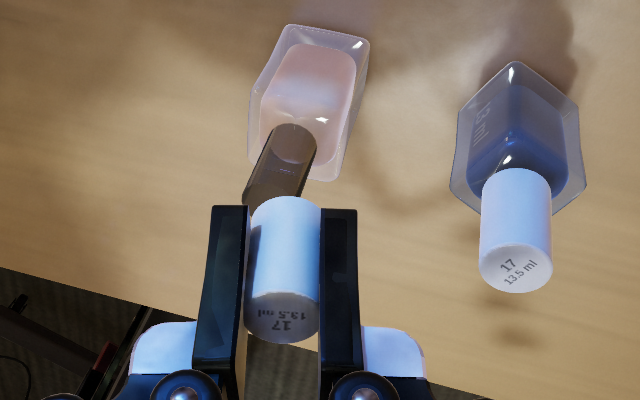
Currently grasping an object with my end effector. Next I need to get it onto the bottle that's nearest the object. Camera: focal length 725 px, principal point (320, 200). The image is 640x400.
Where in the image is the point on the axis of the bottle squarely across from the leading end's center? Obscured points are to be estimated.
(258, 227)
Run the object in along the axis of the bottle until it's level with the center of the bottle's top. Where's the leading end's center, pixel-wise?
(297, 201)
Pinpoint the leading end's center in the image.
(289, 224)
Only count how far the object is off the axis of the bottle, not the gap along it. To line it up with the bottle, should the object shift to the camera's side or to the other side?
the other side
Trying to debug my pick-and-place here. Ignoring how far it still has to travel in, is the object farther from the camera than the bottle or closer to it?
Closer
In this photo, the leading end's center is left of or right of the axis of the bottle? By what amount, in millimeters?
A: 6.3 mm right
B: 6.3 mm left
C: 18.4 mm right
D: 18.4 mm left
A
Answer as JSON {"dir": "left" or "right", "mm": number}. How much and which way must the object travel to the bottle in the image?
{"dir": "left", "mm": 6.3}
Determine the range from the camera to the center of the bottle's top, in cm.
17.2 cm
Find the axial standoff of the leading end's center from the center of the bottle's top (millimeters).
8.1
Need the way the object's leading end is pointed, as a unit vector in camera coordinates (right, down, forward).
[0.02, -0.65, 0.76]
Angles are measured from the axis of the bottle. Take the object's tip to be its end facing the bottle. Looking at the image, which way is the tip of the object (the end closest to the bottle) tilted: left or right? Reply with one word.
left
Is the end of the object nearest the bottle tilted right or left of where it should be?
left
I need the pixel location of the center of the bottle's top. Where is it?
(268, 204)
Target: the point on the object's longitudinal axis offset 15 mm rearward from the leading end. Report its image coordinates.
(285, 272)
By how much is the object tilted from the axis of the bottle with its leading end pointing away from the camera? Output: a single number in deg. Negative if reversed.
3.5
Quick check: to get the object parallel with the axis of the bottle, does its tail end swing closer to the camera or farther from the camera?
farther
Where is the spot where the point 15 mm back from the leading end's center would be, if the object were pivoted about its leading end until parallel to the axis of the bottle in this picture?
(272, 271)
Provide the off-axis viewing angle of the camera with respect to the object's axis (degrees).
42.3
